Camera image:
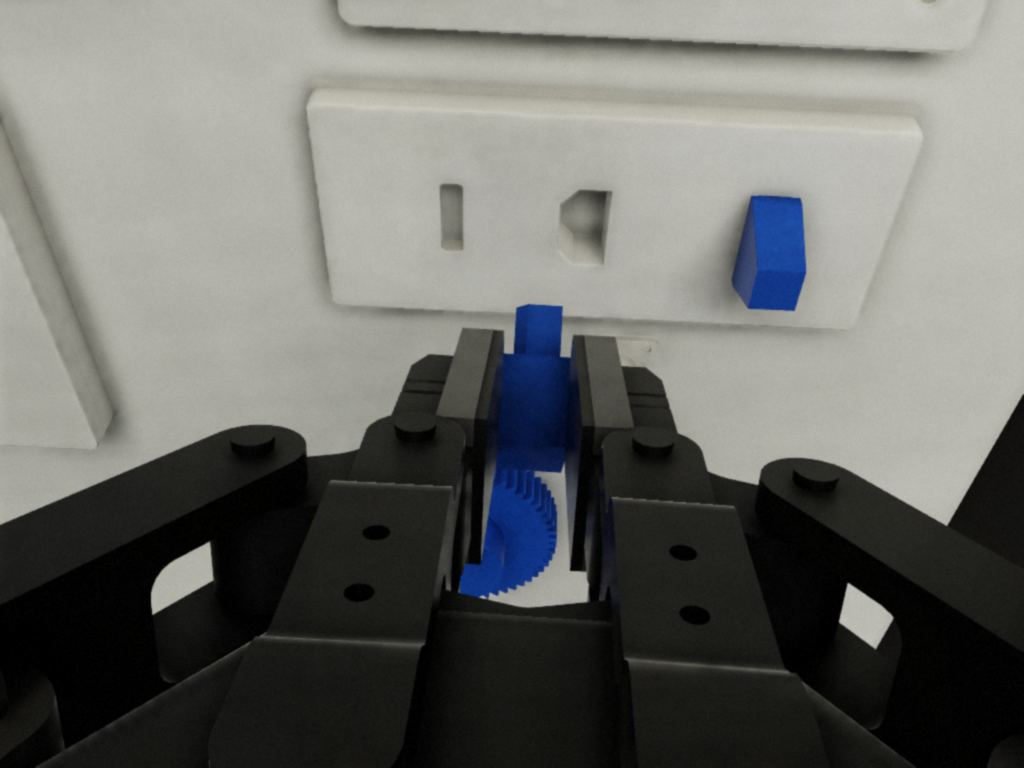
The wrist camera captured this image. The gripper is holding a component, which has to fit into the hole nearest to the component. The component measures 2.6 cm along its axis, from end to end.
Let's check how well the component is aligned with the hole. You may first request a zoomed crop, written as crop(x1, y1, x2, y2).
crop(340, 110, 800, 570)
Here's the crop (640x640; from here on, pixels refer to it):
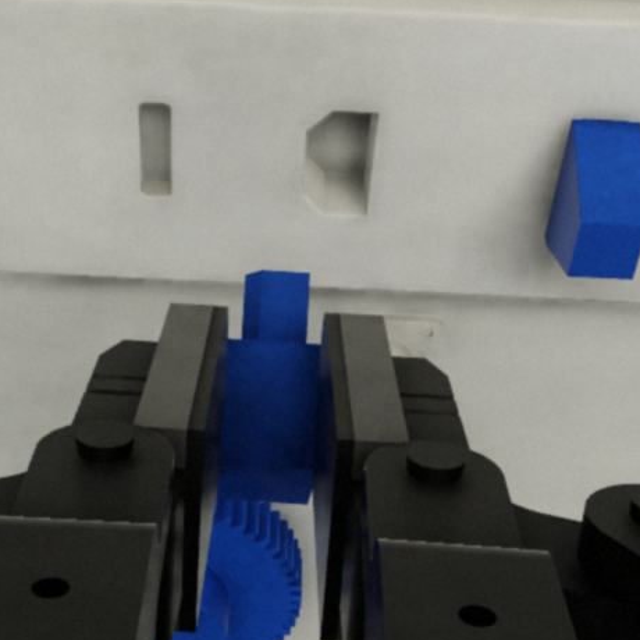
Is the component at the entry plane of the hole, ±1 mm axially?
no
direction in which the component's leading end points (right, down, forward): [0.06, -0.96, 0.29]
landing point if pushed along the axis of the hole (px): (280, 161)
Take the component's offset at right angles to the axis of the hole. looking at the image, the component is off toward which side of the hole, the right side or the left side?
the left side
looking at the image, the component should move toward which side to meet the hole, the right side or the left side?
the right side
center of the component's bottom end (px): (275, 293)
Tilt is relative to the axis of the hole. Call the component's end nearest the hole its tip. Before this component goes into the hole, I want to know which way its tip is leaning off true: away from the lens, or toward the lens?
Toward the lens
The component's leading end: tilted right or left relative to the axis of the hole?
right
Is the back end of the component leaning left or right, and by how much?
Left, 2°
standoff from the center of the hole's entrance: 29.9 mm
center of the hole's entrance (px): (338, 165)
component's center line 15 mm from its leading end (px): (269, 403)
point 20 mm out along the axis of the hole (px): (339, 251)
